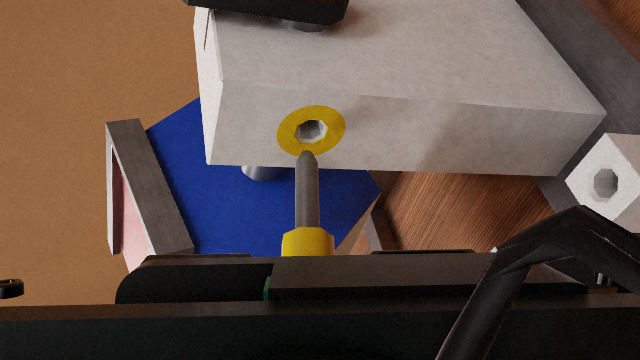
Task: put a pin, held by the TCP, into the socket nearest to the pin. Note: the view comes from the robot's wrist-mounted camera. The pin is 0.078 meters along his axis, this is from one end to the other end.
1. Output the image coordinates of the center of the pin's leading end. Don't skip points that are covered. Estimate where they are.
[306, 153]
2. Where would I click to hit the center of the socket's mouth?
[311, 132]
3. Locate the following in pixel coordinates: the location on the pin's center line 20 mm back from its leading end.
[307, 198]
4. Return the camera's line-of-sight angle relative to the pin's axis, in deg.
50
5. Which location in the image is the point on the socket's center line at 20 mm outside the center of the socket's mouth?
[322, 171]
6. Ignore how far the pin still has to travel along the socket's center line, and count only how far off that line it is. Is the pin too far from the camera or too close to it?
Too far from the camera, by 0.9 mm.
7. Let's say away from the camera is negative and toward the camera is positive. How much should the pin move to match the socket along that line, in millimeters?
+0.9 mm
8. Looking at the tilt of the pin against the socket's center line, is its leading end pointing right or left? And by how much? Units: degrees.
11 degrees right
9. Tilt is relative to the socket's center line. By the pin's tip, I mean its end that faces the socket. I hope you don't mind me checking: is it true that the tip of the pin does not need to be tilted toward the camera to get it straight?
Yes
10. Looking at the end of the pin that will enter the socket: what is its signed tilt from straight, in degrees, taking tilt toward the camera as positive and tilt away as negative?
2°
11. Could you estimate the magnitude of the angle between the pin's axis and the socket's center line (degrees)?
11
